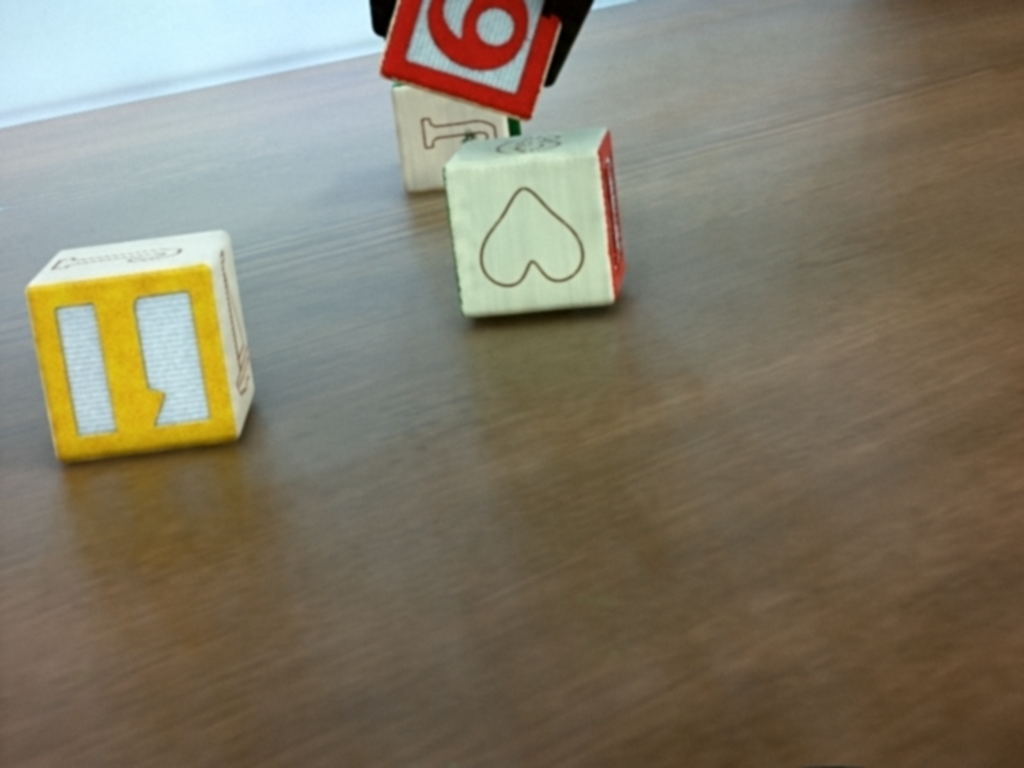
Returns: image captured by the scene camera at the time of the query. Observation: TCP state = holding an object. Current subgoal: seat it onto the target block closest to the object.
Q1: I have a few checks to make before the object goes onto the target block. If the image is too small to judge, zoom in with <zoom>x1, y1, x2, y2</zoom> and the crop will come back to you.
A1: <zoom>230, 0, 700, 470</zoom>
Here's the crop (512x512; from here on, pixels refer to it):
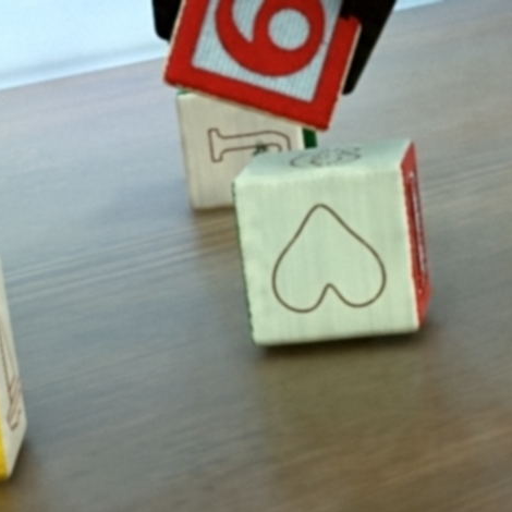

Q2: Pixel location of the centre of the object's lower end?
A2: (240, 108)

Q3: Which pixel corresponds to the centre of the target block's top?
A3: (324, 157)

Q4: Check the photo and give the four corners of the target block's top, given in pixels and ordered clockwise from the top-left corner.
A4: (252, 153), (413, 136), (402, 161), (229, 179)

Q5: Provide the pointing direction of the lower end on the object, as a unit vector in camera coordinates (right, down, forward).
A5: [-0.29, 0.95, 0.12]

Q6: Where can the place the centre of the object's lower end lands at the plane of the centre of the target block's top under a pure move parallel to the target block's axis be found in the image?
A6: (248, 168)

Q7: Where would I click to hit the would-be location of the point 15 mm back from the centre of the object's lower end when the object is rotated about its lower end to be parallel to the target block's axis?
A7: (229, 22)

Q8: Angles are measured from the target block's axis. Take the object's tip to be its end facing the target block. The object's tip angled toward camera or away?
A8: toward

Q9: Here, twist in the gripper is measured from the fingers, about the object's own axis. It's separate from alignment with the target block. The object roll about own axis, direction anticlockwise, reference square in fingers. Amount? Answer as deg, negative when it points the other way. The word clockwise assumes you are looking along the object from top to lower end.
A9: +9

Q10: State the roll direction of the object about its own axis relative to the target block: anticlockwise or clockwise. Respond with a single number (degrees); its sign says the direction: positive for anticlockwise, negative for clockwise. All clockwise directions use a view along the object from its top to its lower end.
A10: +10

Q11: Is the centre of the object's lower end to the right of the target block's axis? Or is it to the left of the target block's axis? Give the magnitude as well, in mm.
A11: left, 13.6 mm

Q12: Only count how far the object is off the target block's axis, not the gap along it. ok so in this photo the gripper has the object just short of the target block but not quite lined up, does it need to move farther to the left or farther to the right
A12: farther to the right

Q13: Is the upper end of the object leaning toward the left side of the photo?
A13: No

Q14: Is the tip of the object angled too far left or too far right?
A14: Too far left
